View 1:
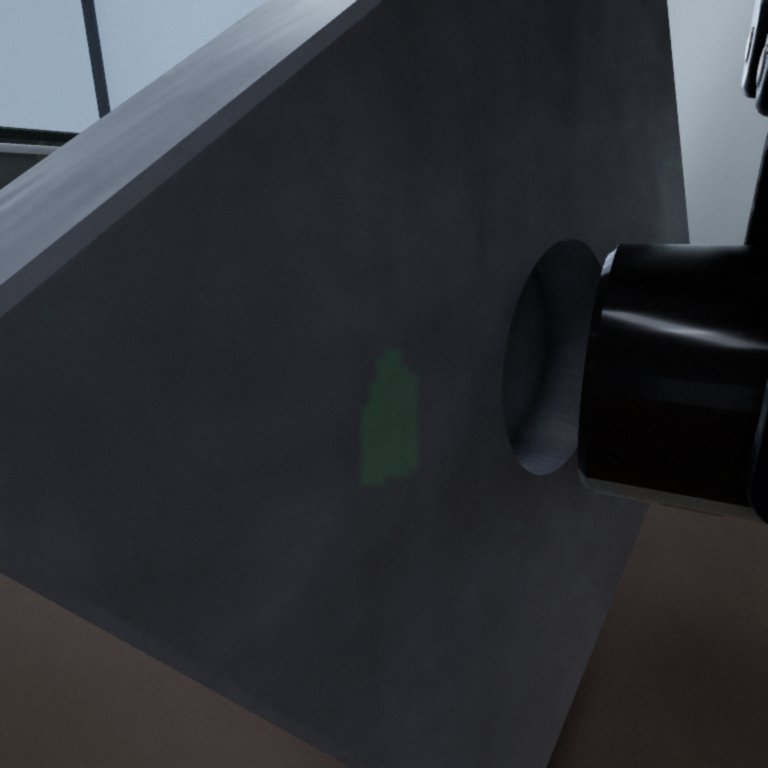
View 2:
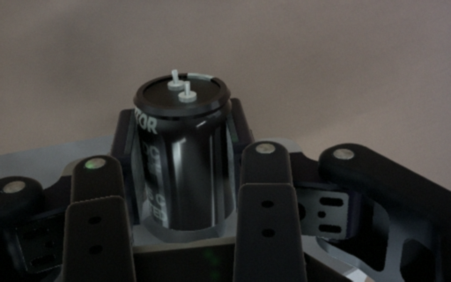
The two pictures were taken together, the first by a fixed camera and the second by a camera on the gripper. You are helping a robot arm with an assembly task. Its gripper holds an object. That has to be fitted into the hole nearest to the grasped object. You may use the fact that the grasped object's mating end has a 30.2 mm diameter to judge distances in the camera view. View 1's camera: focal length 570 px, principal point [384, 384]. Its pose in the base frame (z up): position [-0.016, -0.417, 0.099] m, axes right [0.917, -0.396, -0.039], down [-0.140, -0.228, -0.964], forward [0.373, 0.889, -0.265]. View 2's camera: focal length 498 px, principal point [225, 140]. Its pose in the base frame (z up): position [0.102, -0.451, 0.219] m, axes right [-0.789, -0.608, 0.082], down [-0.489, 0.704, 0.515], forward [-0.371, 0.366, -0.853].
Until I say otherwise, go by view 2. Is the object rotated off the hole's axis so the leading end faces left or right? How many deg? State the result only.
15° right
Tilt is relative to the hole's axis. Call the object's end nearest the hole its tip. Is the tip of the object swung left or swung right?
It's swung right.
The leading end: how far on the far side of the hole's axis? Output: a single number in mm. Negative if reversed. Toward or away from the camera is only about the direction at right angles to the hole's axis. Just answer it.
0.4
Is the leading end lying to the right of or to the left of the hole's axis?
right
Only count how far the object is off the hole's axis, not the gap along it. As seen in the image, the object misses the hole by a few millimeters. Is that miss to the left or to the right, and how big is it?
To the right, 1.8 mm
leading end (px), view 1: [598, 368]
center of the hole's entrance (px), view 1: [563, 359]
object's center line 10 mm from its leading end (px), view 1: [689, 377]
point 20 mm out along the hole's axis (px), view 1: [736, 381]
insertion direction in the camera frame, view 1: [-0.74, -0.15, 0.65]
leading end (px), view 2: [192, 205]
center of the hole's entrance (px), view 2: [184, 217]
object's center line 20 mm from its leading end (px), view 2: [188, 156]
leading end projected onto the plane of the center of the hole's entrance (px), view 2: [189, 217]
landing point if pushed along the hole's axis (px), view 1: [557, 362]
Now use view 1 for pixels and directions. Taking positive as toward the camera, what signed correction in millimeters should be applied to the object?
-1.7 mm
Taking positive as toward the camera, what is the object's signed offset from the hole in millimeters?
+1.7 mm
